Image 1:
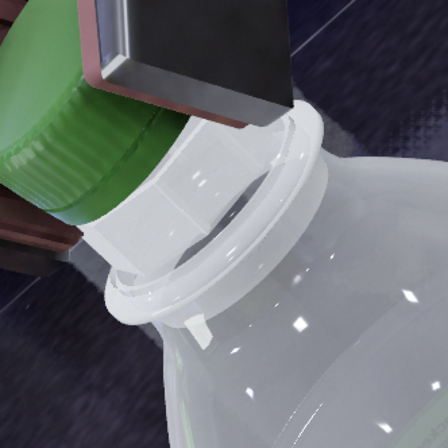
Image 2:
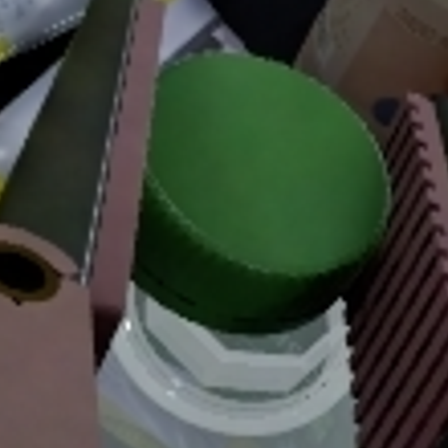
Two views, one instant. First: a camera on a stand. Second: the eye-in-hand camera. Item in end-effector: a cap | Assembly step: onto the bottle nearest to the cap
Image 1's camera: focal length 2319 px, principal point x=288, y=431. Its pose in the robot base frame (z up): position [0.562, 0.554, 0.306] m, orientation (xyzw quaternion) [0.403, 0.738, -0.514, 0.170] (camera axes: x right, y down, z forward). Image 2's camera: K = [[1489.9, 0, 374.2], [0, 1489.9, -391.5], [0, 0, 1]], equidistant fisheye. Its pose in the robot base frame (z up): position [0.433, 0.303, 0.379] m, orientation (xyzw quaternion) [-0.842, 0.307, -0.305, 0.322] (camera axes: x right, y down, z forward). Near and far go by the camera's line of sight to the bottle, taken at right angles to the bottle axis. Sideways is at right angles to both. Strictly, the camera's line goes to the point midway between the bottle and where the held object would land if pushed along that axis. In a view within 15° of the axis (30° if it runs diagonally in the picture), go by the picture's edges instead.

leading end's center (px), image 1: x=138, y=102
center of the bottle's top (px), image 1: x=144, y=144
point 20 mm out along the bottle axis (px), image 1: x=10, y=14
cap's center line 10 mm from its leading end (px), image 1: x=60, y=51
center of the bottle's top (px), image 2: x=262, y=271
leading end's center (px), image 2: x=225, y=218
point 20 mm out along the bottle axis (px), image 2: x=315, y=192
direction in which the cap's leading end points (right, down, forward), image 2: [-0.41, 0.80, 0.44]
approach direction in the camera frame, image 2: [-0.32, 0.73, 0.61]
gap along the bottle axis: 5.3 mm
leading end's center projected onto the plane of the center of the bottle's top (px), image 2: x=214, y=238
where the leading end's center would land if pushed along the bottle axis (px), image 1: x=173, y=137
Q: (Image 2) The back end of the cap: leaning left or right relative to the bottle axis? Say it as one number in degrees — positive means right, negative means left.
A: 1
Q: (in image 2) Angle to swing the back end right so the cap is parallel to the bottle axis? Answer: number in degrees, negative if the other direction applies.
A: -1
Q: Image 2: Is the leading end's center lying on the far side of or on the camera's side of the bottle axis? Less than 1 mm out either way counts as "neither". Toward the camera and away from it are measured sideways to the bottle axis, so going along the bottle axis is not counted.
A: neither
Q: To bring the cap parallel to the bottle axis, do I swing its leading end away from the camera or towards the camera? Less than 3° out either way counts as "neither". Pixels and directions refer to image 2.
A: away
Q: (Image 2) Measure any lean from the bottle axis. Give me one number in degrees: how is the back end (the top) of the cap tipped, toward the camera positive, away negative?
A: -12°
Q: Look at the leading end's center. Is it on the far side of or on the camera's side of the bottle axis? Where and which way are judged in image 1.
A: camera's side
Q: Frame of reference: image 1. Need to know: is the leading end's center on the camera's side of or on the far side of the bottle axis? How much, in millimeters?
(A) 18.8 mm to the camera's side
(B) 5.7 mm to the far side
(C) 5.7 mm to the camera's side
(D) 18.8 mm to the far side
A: C
